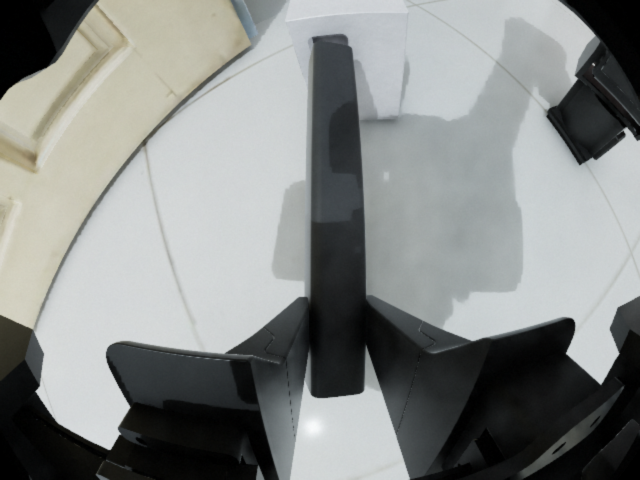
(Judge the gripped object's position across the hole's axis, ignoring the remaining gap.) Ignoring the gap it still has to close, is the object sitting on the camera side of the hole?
Yes
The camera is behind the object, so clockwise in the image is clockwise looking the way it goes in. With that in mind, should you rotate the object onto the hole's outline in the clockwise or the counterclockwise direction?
Rotate it in the counterclockwise direction.
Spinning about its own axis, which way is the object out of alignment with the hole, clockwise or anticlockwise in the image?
It's out clockwise.
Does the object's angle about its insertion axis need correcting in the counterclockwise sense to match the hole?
Yes.
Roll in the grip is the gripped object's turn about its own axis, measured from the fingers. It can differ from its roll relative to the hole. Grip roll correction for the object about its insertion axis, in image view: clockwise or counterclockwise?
counterclockwise
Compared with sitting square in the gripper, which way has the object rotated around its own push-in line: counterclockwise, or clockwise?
It has rotated clockwise, by 10 degrees.
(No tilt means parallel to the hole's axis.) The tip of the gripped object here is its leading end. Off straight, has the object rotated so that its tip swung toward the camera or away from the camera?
Toward the camera
